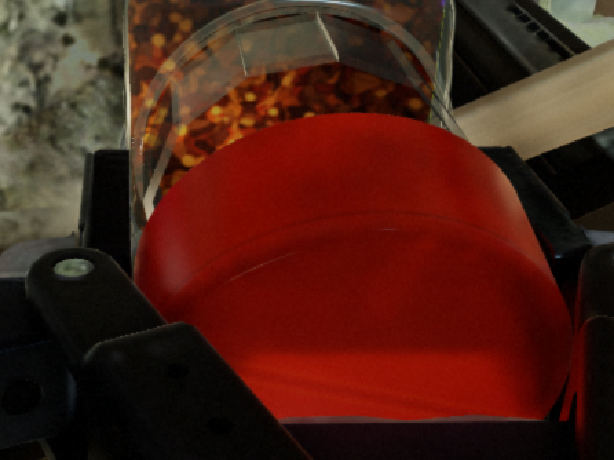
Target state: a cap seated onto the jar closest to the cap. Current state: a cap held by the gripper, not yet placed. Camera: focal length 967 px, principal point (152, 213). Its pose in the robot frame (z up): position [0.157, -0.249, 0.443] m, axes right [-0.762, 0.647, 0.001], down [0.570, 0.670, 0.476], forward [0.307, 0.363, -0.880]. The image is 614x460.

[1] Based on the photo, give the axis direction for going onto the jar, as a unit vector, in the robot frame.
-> [0.00, 0.00, -1.00]
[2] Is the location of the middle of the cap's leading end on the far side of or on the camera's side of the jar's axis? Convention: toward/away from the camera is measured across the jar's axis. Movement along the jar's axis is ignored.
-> far side
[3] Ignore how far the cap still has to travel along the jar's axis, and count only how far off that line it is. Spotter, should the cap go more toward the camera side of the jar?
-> Yes
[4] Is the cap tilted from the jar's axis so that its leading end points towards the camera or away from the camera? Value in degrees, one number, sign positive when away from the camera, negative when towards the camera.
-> -11
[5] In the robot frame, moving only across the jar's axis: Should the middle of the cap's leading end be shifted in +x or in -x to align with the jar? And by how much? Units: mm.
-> -x, 2 mm
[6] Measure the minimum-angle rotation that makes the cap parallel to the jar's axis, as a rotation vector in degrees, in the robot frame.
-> [9, -8, 0]
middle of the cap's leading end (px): (326, 272)
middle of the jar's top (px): (310, 212)
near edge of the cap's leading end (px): (277, 121)
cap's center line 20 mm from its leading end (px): (348, 379)
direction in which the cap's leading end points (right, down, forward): [-0.01, -0.65, 0.76]
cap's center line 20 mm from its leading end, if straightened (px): (351, 355)
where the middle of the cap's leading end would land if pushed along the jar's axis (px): (317, 242)
